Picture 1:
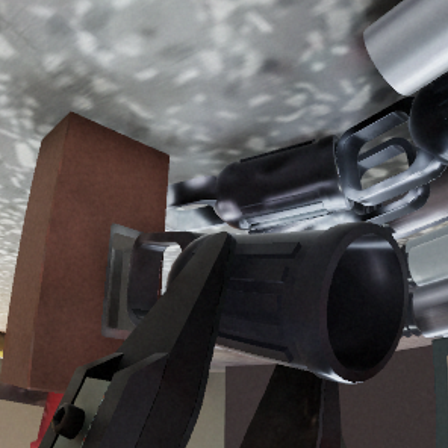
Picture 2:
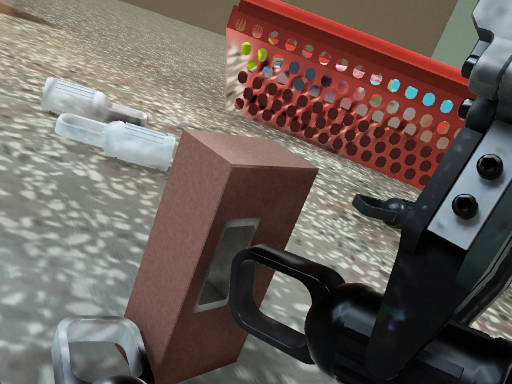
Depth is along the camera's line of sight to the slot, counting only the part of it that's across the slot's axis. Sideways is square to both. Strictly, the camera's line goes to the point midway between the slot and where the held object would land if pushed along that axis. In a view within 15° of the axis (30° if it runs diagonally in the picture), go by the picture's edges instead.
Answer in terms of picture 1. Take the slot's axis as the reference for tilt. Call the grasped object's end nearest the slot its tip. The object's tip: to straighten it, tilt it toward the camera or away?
Toward, by 10°.
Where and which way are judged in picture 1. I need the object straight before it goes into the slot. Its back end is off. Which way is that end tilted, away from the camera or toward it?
Toward the camera.
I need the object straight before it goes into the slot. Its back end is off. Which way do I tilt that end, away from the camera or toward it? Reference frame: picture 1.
Away from the camera.
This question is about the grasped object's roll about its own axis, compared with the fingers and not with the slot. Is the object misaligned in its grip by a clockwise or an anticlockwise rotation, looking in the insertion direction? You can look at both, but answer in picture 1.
Anticlockwise
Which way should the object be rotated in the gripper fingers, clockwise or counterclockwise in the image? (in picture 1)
Clockwise
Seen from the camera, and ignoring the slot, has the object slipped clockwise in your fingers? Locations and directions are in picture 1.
No
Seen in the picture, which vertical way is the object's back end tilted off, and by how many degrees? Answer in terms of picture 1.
Down, 12°
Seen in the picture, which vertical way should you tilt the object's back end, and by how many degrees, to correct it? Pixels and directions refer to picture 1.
Up, 12°
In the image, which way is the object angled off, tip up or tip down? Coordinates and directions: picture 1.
Tip up
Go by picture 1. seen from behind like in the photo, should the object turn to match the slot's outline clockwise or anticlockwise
clockwise
